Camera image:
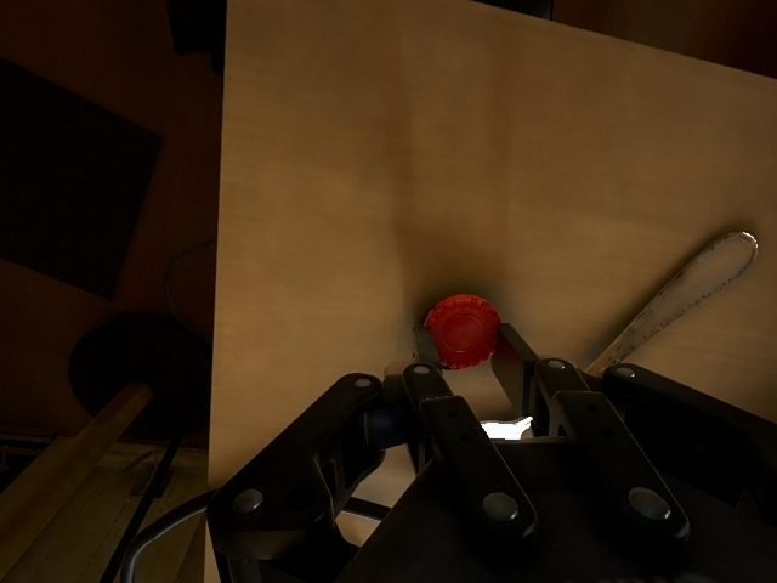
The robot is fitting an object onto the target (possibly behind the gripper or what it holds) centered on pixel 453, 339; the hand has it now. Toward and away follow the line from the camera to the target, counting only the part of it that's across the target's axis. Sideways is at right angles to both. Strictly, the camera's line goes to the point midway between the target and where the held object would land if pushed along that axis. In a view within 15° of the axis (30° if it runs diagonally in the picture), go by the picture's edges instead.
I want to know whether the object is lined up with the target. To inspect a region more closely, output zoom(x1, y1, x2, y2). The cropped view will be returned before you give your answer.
zoom(360, 230, 550, 420)
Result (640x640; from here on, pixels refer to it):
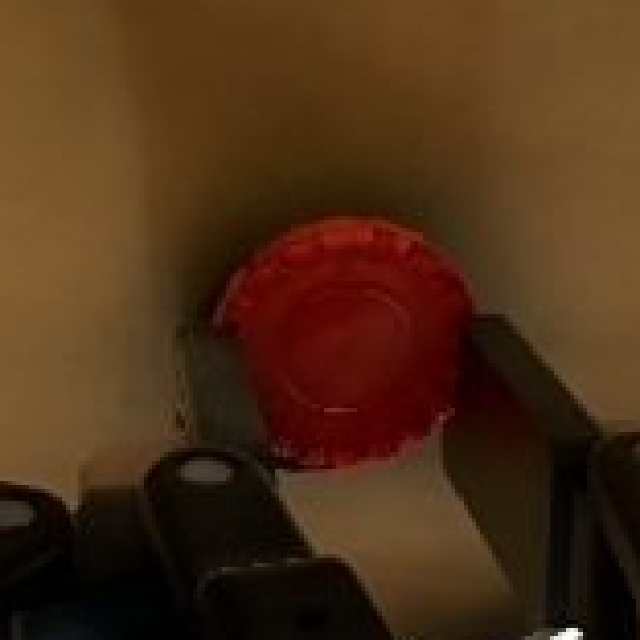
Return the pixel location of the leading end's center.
(339, 335)
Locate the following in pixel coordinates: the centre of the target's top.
(315, 367)
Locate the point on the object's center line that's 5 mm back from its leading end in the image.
(348, 352)
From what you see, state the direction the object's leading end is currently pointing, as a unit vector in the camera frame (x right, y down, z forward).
[-0.04, -0.32, 0.95]
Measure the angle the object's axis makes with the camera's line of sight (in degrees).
27°
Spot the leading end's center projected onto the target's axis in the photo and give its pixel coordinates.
(321, 379)
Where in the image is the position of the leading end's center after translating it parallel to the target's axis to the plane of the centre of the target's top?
(333, 324)
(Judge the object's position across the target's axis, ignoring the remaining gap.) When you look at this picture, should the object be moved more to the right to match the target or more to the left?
left
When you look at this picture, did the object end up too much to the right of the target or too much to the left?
right
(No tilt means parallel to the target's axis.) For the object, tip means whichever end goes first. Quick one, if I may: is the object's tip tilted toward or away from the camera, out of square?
Away
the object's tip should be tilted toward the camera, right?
yes
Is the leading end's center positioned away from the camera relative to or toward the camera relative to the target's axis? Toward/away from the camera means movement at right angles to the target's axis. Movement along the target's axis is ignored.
toward
